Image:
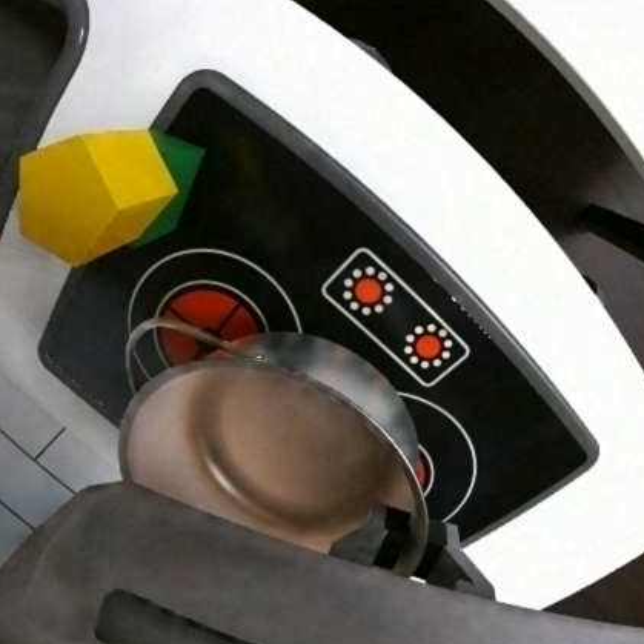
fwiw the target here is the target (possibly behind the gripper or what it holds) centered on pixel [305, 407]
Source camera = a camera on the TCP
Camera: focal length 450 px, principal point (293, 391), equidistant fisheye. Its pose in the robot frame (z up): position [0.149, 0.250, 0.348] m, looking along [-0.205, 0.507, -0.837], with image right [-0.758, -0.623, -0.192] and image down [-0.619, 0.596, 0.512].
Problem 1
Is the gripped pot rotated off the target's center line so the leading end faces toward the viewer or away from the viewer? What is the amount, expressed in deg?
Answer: Away, 2 deg
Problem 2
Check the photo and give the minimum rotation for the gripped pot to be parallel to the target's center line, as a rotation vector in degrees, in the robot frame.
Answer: [2, -8, 0]
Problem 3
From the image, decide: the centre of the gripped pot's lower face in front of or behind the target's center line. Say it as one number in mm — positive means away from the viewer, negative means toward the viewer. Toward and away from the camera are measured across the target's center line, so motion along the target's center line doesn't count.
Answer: 0.7
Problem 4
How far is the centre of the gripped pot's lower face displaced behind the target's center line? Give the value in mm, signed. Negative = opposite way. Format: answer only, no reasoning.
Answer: 0.7
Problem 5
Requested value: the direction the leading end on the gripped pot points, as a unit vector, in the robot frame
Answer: [-0.13, -0.03, -0.99]
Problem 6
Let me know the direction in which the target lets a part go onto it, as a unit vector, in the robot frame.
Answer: [0.00, 0.00, -1.00]
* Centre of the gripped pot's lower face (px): (300, 438)
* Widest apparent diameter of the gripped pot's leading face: 204 px
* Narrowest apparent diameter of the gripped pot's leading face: 164 px
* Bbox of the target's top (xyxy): [44, 81, 591, 592]
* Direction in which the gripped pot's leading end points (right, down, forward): [0.31, -0.45, 0.84]
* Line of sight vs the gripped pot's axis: 37 deg
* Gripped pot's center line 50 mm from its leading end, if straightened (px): (275, 519)
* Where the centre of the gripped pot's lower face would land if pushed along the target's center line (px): (308, 409)
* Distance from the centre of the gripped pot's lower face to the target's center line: 2.0 mm
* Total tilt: 8 deg
